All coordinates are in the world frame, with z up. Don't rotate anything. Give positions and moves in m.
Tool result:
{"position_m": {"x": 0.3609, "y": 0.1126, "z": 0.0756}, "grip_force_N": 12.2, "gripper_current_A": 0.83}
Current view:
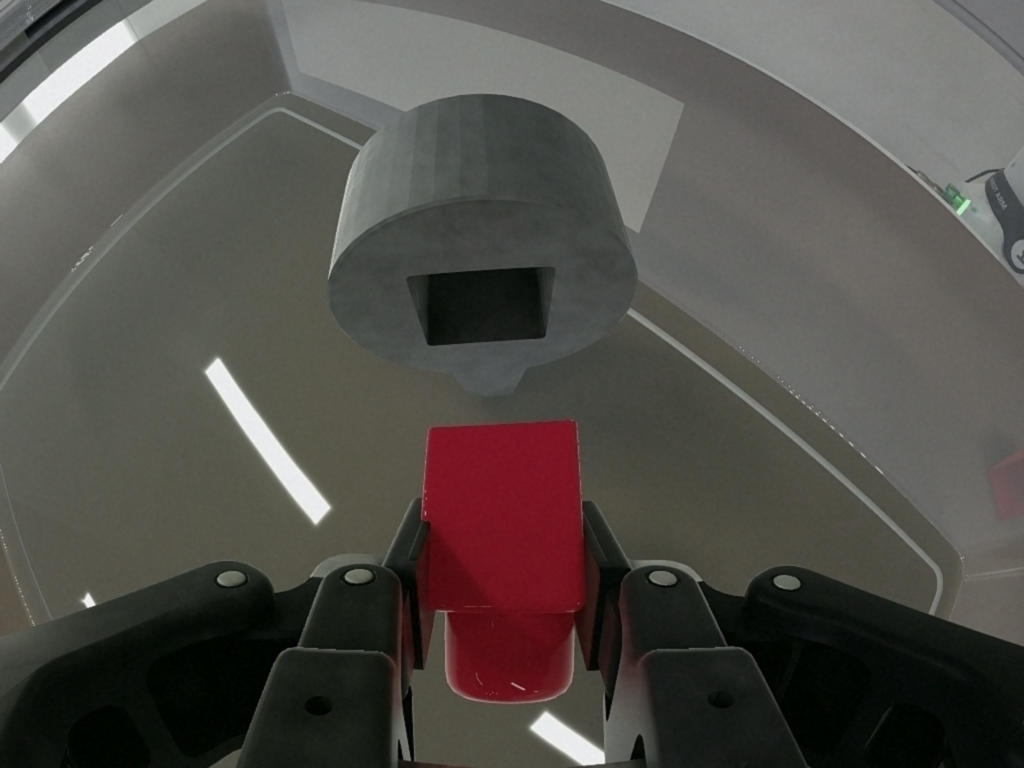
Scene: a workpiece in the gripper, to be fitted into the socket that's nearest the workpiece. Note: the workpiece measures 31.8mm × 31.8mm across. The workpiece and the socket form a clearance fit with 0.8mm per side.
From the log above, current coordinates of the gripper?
{"x": 0.3609, "y": 0.1126, "z": 0.0756}
